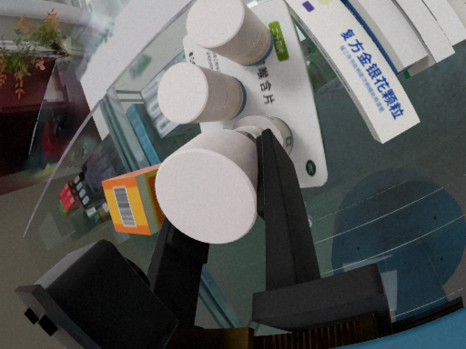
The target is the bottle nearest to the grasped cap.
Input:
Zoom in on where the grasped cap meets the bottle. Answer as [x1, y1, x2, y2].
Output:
[150, 80, 310, 240]
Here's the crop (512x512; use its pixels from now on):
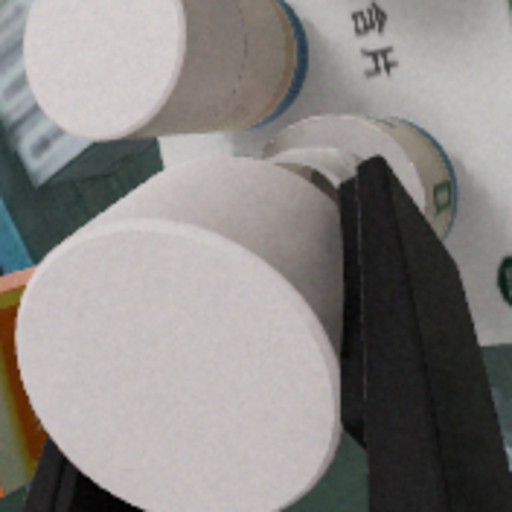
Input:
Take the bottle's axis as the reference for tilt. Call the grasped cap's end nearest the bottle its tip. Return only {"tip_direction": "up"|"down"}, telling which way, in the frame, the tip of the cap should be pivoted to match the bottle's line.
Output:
{"tip_direction": "down"}
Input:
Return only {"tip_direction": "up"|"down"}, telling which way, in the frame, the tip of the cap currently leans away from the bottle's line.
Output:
{"tip_direction": "up"}
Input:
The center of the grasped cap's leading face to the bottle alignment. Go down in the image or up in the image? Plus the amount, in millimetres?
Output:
up, 6.7 mm
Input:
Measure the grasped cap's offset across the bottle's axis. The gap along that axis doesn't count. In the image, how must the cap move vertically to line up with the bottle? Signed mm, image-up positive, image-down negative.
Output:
+6.7 mm
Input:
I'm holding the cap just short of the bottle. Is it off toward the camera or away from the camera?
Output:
It's off toward the camera.
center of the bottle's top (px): (288, 226)
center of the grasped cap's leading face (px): (236, 294)
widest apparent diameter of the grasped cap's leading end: 284 px
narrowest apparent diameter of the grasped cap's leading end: 245 px
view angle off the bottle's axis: 24°
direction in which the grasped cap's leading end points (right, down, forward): [0.27, -0.42, 0.87]
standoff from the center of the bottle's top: 33.6 mm
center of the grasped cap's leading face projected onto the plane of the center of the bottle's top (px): (319, 253)
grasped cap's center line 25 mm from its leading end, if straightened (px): (138, 342)
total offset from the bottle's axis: 7.5 mm
